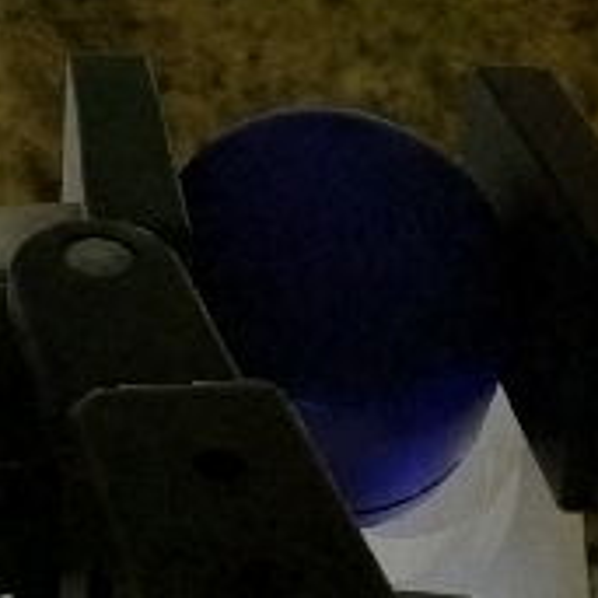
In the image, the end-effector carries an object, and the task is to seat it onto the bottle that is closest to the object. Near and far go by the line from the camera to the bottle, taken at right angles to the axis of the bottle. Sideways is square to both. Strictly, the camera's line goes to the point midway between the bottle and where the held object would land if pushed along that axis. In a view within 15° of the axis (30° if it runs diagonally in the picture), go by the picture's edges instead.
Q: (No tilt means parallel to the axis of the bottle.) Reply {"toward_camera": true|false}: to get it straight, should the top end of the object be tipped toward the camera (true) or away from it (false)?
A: {"toward_camera": true}
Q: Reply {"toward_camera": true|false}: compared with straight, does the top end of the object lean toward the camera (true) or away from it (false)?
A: {"toward_camera": false}
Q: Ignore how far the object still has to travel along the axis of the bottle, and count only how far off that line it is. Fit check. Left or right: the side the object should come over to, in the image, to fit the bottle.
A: Right
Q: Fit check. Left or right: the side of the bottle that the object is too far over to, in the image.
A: Left
